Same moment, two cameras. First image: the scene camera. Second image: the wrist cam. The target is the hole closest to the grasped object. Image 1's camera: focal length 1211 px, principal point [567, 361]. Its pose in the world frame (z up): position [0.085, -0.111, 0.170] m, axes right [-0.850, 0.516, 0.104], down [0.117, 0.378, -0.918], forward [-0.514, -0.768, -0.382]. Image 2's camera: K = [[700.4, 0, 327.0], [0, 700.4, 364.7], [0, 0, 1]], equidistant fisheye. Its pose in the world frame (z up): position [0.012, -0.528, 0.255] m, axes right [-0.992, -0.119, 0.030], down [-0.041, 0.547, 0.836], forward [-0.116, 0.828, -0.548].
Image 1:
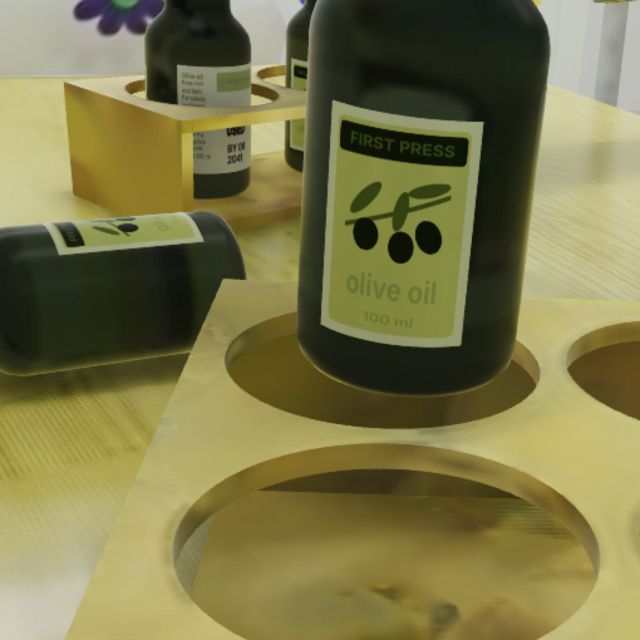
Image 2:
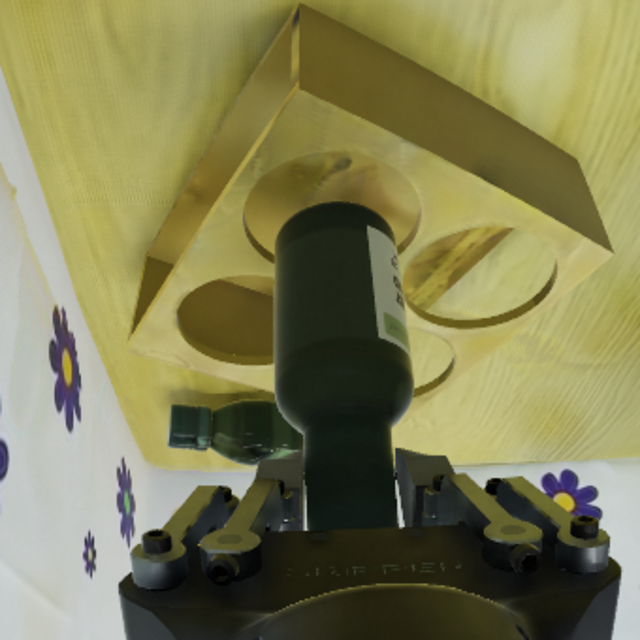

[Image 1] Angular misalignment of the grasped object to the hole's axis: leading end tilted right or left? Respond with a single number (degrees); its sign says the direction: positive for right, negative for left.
-1
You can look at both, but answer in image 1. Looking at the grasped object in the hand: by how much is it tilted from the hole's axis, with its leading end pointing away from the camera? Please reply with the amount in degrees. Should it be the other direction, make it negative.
1
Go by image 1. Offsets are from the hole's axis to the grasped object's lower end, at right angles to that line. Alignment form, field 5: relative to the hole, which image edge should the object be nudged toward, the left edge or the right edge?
Left edge
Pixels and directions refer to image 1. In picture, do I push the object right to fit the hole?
No
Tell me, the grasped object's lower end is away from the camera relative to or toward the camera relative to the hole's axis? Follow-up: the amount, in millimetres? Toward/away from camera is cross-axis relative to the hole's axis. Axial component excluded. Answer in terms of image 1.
toward, 5.3 mm
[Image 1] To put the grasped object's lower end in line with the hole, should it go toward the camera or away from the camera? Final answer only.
away
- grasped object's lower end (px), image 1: [405, 358]
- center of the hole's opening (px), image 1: [385, 359]
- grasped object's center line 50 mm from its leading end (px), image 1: [423, 132]
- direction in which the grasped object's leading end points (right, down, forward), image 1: [-0.13, 0.91, 0.39]
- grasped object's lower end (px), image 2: [334, 237]
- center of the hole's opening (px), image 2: [332, 220]
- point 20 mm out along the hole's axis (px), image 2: [334, 258]
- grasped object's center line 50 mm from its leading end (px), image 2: [341, 344]
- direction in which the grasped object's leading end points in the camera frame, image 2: [-0.04, -0.85, 0.53]
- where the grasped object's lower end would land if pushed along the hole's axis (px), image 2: [334, 232]
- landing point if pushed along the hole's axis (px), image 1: [404, 370]
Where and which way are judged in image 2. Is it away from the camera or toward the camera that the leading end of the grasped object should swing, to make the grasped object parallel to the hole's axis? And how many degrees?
away, 1 degree
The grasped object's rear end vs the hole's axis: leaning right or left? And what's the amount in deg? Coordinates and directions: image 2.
right, 1 degree
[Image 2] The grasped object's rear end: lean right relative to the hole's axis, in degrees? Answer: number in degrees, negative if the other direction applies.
1
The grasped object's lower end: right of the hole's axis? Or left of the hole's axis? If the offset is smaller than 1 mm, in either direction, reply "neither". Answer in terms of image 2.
neither
